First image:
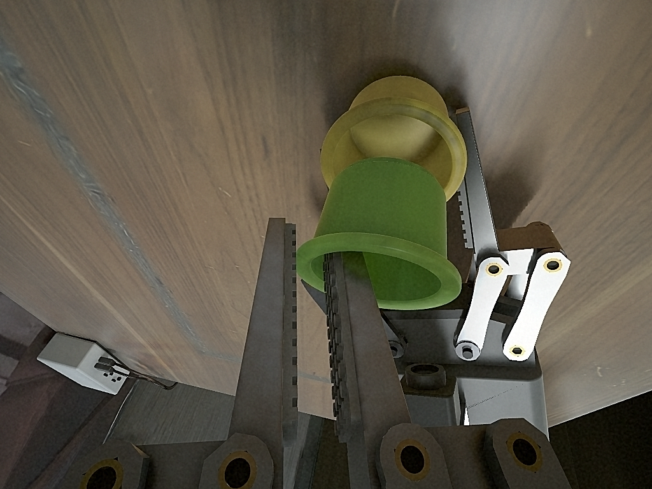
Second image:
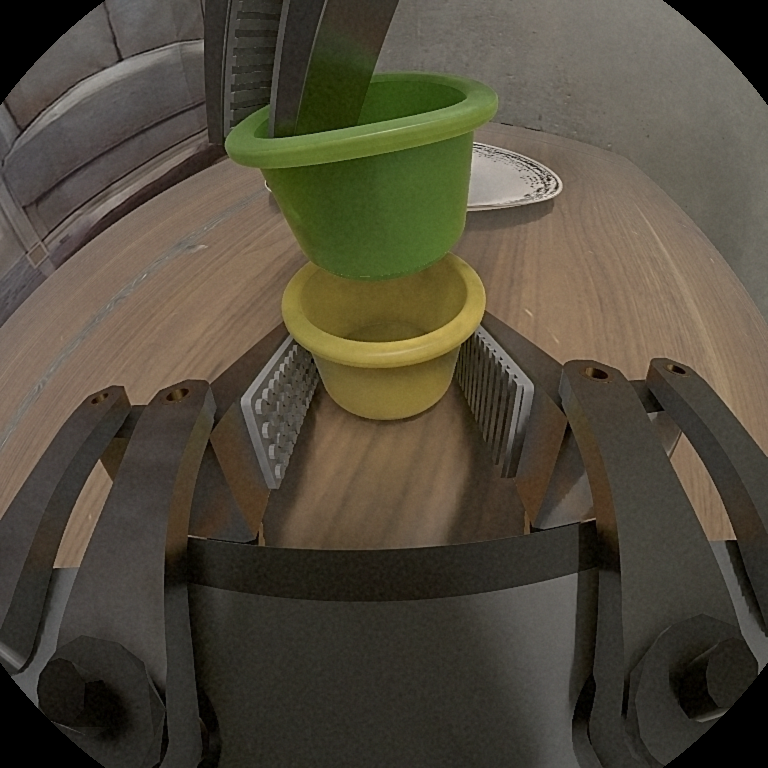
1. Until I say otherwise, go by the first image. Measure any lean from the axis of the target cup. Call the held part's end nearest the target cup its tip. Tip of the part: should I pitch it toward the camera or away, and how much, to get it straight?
Away, 13°
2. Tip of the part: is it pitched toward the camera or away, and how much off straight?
Toward, 13°
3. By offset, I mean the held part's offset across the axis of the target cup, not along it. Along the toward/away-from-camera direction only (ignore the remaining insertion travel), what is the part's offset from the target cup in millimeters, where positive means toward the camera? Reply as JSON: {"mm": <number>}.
{"mm": 2}
